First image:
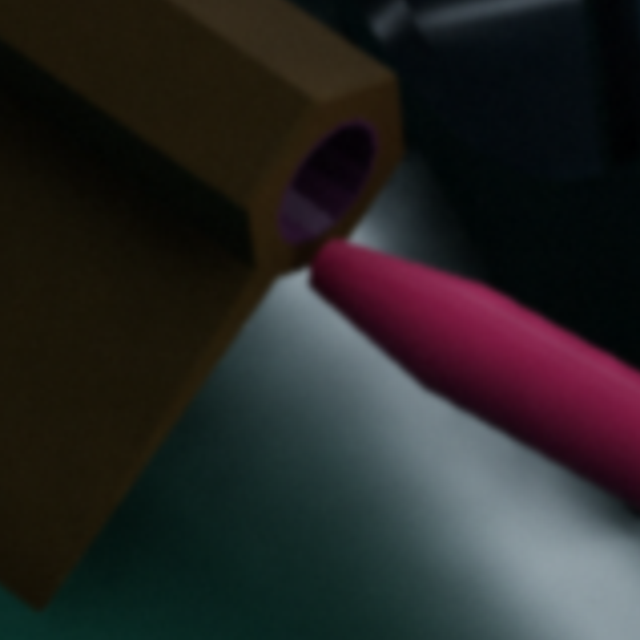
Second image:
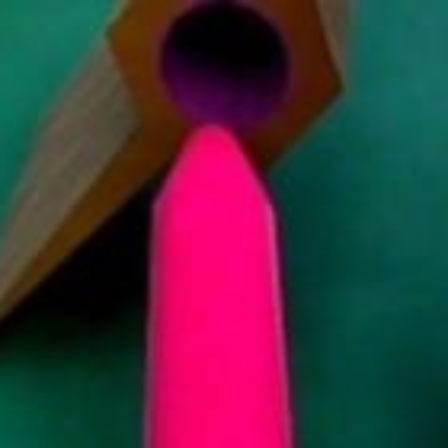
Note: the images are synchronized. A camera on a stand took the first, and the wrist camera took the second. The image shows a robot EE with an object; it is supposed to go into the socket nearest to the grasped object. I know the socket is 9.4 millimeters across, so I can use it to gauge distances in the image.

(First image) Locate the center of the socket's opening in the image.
(328, 182)
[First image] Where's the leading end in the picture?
(325, 263)
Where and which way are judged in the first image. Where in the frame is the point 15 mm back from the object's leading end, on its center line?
(499, 362)
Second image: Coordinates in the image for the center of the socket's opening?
(224, 65)
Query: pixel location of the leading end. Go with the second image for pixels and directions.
(211, 151)
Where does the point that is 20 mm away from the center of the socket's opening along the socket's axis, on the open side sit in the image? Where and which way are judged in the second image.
(197, 193)
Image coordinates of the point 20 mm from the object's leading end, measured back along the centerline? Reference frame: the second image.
(214, 281)
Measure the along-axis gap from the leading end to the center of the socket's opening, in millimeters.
2
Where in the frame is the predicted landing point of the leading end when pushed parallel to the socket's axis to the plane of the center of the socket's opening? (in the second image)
(213, 140)
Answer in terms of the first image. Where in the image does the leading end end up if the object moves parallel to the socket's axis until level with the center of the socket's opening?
(306, 251)
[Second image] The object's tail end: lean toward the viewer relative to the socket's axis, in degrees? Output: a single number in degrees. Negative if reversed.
2.6
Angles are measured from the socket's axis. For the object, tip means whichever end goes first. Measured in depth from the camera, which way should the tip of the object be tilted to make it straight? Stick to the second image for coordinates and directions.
Toward the camera
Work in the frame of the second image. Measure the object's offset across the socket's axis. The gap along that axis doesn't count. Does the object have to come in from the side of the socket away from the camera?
Yes
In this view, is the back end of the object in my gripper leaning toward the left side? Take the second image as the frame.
No
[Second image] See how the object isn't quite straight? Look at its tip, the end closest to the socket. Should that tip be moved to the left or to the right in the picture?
Right
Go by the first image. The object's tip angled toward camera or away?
toward
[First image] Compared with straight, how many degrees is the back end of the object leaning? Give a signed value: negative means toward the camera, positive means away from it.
+3.2°
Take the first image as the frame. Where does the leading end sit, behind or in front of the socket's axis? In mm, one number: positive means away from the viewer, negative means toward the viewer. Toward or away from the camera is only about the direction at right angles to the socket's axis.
3
